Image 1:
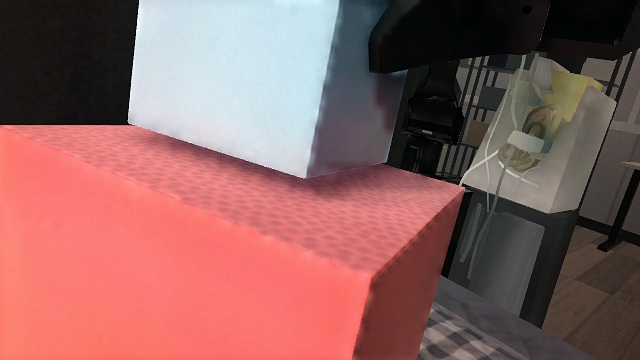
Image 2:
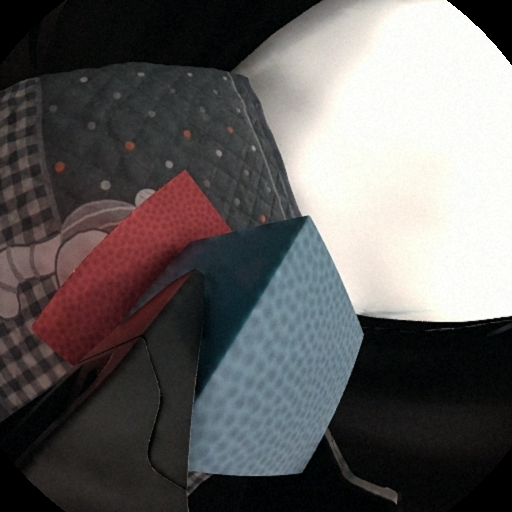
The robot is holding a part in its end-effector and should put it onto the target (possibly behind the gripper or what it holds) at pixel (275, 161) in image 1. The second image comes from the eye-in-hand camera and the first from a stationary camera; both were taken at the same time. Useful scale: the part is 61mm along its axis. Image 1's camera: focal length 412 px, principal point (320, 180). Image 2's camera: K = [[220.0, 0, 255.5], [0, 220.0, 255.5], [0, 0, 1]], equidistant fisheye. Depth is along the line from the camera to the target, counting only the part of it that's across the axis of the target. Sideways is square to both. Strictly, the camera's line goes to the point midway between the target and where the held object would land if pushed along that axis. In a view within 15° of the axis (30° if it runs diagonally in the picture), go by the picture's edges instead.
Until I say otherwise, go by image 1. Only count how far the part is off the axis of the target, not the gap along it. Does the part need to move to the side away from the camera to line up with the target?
No

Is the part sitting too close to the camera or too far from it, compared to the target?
Too far

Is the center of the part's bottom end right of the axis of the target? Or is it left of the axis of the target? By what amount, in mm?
left, 2.2 mm

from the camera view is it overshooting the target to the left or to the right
to the left

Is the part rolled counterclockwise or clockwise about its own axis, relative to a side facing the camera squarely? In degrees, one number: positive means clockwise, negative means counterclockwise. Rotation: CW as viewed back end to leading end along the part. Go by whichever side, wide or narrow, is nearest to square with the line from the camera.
+33

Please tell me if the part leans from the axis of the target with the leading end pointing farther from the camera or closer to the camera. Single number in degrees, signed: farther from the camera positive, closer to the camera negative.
-1
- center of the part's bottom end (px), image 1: (270, 145)
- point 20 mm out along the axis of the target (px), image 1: (287, 95)
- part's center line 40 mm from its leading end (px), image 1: (293, 14)
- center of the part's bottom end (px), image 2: (193, 334)
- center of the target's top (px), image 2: (187, 316)
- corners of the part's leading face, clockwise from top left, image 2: (189, 240), (259, 318), (202, 408), (100, 348)
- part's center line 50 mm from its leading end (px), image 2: (279, 370)
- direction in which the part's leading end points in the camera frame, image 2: [-0.70, 0.06, 0.71]
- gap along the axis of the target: 3.3 mm
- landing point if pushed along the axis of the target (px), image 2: (190, 332)
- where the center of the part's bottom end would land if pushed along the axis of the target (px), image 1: (269, 155)

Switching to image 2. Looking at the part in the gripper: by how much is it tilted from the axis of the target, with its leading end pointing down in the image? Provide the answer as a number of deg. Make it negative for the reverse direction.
-1

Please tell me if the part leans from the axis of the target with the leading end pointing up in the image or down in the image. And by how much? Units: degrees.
up, 1 deg
